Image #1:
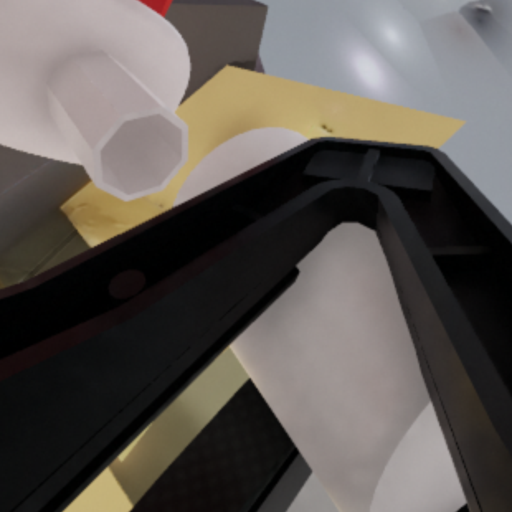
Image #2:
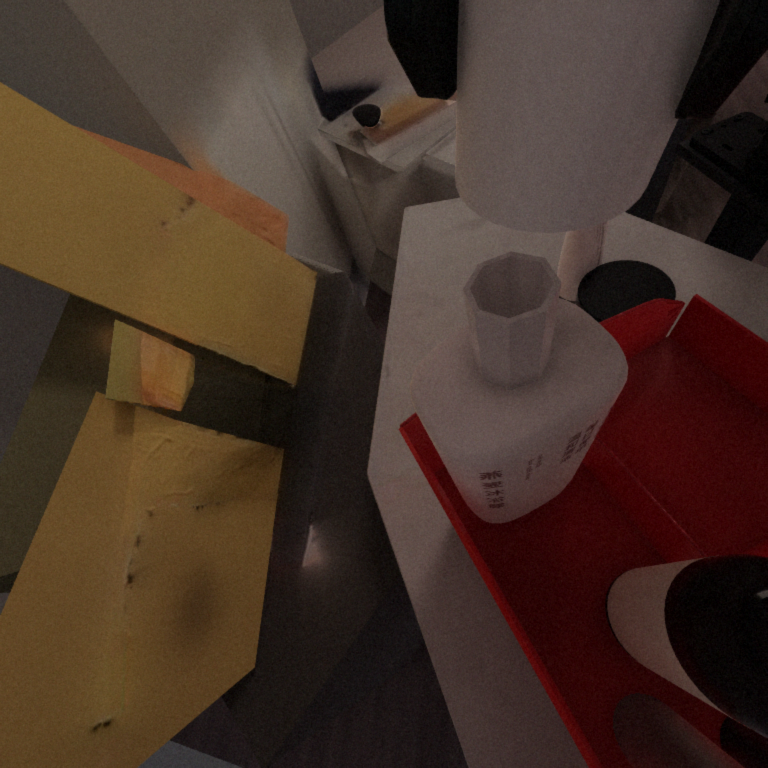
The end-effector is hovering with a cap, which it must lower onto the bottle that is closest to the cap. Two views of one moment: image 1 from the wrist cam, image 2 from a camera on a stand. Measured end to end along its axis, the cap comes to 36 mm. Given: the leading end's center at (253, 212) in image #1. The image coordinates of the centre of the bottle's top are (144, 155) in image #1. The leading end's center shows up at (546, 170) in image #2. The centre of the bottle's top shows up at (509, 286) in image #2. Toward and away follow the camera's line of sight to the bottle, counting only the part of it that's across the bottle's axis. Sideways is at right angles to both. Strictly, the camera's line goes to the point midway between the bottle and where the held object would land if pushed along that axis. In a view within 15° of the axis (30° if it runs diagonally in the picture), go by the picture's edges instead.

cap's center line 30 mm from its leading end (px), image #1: (419, 376)
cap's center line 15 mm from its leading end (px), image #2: (576, 37)
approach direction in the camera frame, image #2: [0.29, 0.46, 0.84]
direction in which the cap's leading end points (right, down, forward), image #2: [0.16, 0.48, 0.86]
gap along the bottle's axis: 31 mm
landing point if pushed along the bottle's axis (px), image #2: (535, 306)
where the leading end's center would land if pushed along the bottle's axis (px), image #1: (160, 118)

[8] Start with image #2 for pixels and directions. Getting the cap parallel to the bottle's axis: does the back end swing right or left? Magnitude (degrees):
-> left, 7.2 deg

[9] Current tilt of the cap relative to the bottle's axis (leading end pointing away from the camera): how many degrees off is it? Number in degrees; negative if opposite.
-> -1.8

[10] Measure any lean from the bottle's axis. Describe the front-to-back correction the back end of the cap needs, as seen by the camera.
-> Leaning toward the camera

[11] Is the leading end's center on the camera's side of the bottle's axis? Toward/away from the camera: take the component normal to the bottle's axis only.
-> yes

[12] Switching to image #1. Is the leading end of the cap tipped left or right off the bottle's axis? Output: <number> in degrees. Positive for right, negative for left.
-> 0.2

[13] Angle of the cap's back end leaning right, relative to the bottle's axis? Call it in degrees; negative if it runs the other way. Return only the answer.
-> -0.2

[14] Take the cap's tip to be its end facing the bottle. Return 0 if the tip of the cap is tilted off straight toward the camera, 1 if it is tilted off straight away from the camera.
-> 1

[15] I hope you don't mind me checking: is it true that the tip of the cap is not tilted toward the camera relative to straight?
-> Yes
